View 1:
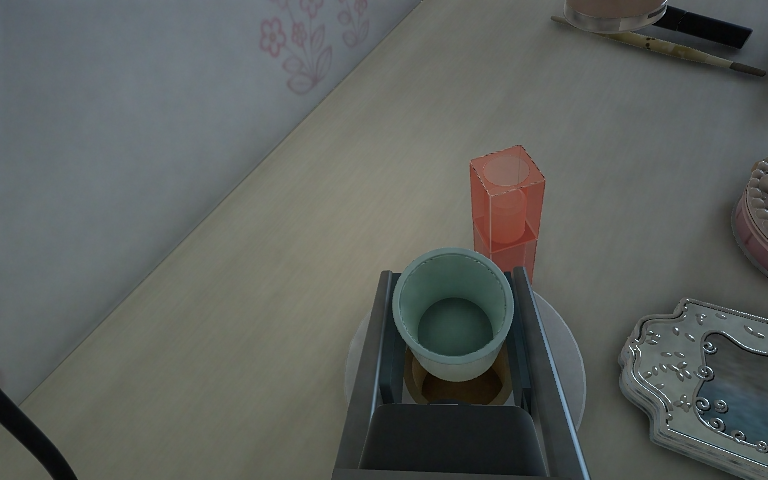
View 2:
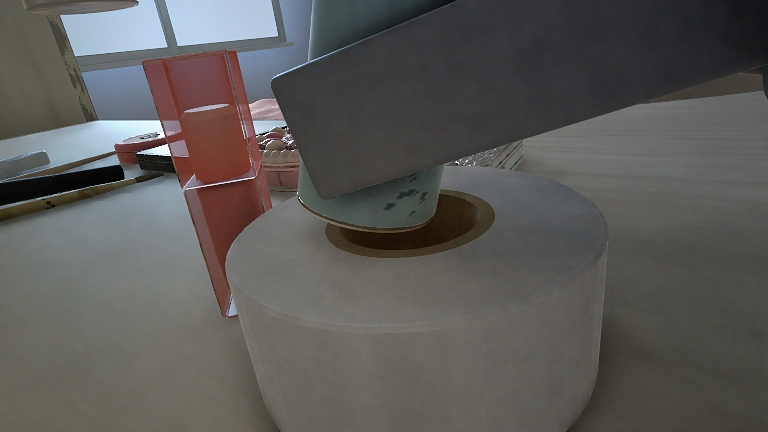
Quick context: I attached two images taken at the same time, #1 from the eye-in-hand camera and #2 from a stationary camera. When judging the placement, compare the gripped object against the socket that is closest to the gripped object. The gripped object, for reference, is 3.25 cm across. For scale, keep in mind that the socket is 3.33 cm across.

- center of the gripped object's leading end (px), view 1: [454, 335]
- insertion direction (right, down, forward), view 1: [0.18, 0.61, 0.77]
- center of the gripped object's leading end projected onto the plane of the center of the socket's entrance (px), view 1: [455, 340]

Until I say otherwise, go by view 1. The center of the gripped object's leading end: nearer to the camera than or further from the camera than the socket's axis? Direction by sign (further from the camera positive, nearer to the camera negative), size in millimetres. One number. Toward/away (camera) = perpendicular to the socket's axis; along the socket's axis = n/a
9.6
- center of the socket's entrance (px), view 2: [408, 217]
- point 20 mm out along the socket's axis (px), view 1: [454, 341]
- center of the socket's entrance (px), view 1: [458, 365]

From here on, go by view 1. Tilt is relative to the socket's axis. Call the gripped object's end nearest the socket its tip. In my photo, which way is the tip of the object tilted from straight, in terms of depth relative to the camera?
Away from the camera

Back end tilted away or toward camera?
toward
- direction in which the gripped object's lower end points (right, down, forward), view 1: [0.16, 0.38, 0.91]
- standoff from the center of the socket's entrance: 4.2 mm
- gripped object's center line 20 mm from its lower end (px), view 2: [378, 120]
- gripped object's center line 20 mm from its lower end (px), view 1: [453, 324]
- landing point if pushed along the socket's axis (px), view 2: [368, 221]
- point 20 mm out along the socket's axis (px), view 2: [399, 134]
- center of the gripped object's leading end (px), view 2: [366, 205]
